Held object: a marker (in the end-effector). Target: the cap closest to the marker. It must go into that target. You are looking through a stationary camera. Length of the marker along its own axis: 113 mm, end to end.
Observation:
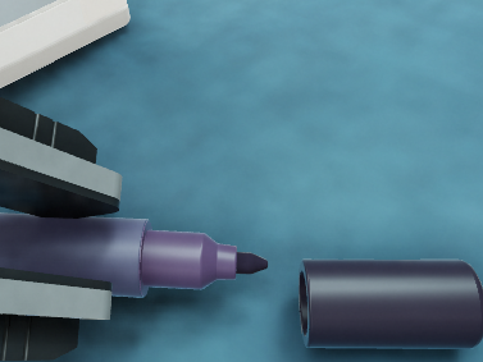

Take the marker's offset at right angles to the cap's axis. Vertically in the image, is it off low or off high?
High
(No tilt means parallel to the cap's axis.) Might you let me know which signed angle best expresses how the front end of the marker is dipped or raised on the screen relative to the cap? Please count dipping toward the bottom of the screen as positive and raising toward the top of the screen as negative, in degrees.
+3°
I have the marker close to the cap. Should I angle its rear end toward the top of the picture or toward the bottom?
Bottom
